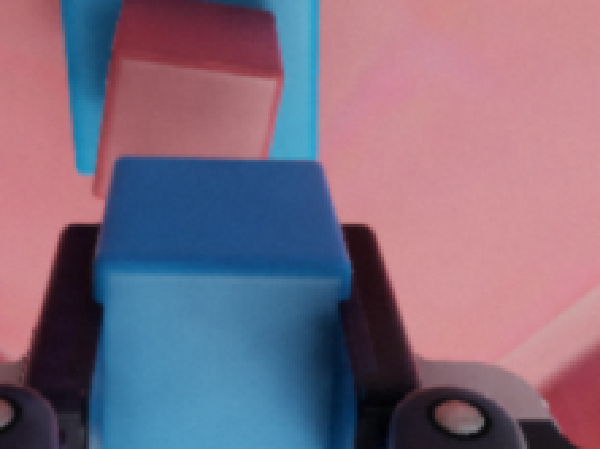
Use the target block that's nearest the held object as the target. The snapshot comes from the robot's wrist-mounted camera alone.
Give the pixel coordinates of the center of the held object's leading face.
(215, 248)
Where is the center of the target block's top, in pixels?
(186, 139)
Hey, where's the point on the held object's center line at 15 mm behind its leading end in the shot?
(216, 308)
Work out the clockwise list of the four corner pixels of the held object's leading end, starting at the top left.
(113, 151), (324, 156), (310, 339), (111, 336)
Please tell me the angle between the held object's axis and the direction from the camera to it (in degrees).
29
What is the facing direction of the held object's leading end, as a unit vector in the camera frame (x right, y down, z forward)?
[-0.04, -0.27, 0.96]
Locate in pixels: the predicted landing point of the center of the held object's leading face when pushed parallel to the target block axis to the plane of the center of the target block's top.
(214, 147)
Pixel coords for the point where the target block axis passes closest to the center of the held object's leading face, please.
(181, 239)
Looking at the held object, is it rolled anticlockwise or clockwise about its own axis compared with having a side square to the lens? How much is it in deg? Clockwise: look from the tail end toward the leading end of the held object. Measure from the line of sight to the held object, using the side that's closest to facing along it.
3 degrees clockwise
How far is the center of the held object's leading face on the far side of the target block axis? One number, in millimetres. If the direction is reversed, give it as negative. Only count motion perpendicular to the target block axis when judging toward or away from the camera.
1.5
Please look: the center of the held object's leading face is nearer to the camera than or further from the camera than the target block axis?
Further
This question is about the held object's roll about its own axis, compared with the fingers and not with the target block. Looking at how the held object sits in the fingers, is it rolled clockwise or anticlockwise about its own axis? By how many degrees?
1 degree clockwise
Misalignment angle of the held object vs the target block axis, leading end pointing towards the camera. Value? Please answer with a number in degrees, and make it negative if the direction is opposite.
-5
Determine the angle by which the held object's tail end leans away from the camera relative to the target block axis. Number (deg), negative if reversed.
-5
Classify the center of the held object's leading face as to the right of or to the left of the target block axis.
Right
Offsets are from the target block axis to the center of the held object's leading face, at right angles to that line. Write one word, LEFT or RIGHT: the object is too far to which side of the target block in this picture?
RIGHT
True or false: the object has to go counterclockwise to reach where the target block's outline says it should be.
False.
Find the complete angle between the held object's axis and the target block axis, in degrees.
5
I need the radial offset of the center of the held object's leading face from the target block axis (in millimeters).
5.0
